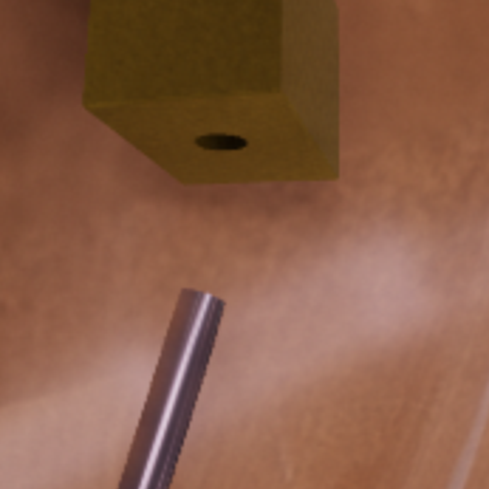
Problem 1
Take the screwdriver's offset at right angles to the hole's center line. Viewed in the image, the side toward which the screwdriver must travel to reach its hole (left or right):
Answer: Right
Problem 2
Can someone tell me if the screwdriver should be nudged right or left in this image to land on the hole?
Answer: It should be nudged right.
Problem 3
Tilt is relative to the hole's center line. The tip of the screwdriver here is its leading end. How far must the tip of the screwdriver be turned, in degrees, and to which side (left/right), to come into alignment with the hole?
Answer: 14 degrees, left
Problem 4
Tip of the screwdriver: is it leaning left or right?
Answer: Right.
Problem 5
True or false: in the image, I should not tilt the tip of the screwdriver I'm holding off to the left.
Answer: False
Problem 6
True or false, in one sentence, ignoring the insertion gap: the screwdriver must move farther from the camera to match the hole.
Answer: False, it must not move farther from the camera.
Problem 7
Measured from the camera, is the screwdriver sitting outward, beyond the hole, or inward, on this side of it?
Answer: Outward
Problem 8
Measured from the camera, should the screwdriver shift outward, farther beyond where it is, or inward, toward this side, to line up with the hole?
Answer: Inward
